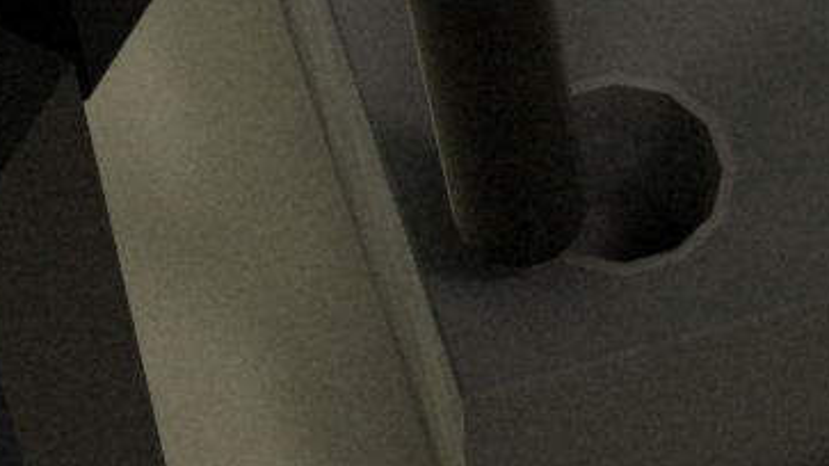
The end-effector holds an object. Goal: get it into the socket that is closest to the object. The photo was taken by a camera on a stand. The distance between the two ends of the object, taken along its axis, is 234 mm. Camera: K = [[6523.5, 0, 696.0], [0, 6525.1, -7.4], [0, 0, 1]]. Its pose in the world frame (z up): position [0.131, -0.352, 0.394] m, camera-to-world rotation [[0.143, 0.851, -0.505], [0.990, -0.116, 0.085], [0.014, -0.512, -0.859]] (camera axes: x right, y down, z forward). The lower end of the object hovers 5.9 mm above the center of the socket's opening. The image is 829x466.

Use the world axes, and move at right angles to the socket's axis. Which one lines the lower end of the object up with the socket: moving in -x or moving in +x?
-x
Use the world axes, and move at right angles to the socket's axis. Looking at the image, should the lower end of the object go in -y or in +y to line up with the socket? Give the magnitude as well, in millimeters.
7 mm +y
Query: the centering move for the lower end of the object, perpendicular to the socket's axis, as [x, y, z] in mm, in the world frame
[-4.8, 7.1, 0.0]
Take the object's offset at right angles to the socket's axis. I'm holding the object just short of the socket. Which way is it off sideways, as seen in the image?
Left.
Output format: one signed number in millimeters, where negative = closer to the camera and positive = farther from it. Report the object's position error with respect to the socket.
-6
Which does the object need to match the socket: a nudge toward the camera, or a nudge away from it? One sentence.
It needs a nudge away from the camera.
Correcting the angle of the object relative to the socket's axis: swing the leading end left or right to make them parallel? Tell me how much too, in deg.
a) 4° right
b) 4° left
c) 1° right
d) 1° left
b
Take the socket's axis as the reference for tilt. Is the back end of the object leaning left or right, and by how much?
Left, 4°
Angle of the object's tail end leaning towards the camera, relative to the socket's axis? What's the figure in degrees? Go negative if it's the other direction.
4
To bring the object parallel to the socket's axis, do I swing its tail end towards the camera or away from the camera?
away
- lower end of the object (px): [520, 205]
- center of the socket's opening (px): [620, 172]
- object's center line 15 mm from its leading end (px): [500, 104]
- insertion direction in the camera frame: [-0.01, 0.51, 0.86]
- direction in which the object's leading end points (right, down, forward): [0.06, 0.44, 0.89]
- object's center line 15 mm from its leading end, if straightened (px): [518, 87]
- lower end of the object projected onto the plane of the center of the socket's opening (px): [521, 249]
